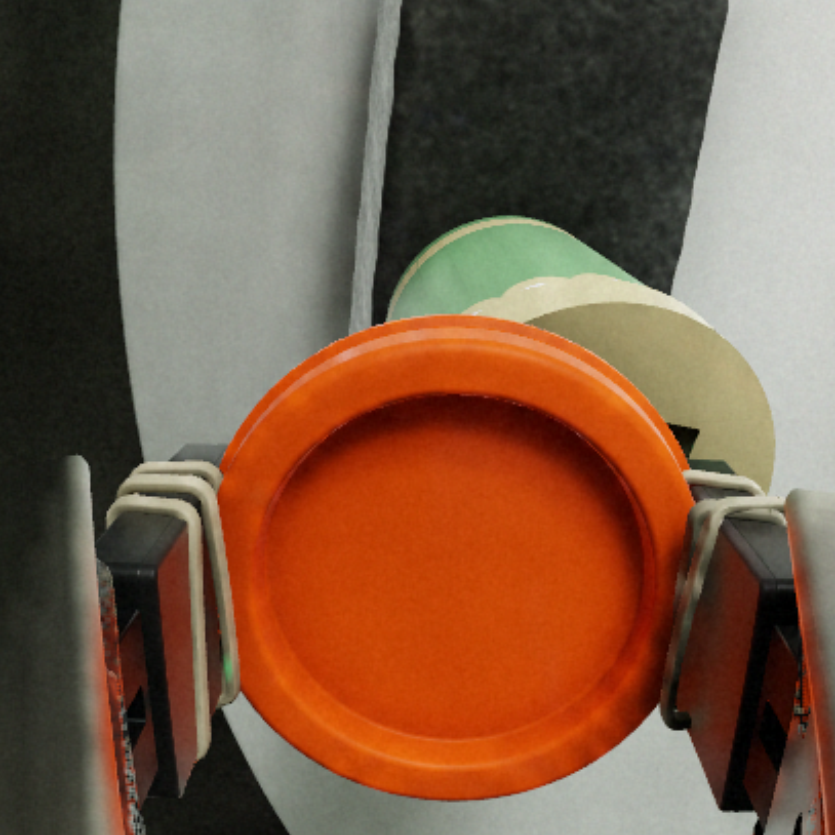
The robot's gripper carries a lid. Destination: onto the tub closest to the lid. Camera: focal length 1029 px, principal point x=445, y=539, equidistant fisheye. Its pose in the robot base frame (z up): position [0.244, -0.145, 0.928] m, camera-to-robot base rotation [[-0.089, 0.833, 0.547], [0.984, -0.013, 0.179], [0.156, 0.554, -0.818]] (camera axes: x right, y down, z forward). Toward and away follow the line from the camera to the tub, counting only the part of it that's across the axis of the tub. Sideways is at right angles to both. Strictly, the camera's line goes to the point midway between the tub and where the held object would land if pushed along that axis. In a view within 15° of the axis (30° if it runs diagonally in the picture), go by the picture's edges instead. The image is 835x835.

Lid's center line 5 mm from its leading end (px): x=453, y=585
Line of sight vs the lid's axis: 22 degrees
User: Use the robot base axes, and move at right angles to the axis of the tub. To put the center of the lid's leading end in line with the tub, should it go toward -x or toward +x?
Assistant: -x
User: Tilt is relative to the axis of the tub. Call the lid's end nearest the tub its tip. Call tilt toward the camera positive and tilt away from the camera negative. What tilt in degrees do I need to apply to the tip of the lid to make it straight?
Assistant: +16°
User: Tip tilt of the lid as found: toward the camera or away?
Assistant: As found, the tip is tilted 16° away from the camera.
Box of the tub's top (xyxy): [394, 303, 777, 646]
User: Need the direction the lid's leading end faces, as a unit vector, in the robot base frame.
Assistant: [0.21, 0.18, -0.96]
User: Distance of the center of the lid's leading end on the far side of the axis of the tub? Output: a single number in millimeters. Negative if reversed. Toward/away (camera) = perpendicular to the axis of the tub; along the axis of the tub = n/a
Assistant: -6.7
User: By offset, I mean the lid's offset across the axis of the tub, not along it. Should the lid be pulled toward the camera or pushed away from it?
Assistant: pushed
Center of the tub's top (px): x=593, y=491
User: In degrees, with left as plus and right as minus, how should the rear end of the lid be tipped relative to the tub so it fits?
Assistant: -4°
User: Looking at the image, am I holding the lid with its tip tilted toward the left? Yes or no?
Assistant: No
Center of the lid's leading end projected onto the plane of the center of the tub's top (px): x=436, y=503
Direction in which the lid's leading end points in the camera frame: [0.01, -0.36, 0.93]
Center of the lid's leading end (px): x=454, y=565
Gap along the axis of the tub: 12.2 mm
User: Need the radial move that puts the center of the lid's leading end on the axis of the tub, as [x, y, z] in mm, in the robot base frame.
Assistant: [-1.5, 18.3, 0.0]
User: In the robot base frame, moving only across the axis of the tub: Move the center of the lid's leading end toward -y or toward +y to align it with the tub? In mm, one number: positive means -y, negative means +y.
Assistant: -18.3
